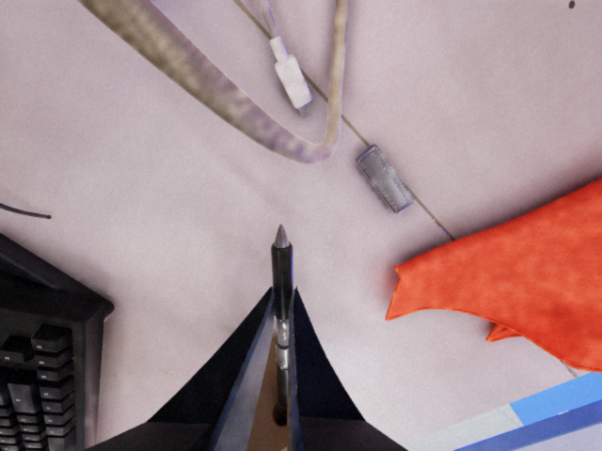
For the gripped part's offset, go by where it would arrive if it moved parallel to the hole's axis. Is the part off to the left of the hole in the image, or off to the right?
It's off to the right.
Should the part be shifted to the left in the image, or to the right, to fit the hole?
It should be shifted to the left.
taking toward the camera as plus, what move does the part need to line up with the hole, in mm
+8.2 mm
